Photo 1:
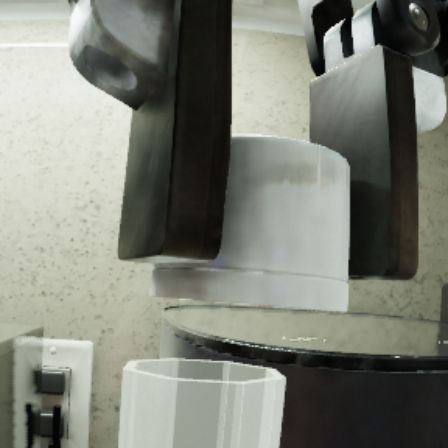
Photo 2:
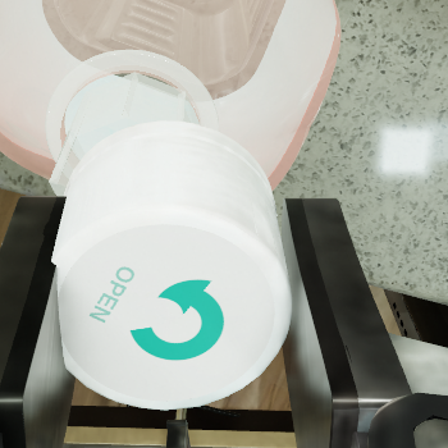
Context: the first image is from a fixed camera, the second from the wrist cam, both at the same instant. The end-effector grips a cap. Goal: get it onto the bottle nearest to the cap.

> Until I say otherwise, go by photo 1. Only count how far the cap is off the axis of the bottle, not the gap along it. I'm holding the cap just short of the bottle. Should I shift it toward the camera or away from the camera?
I should shift it toward the camera.
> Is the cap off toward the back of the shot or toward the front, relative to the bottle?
Toward the back
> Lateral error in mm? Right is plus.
6.1 mm
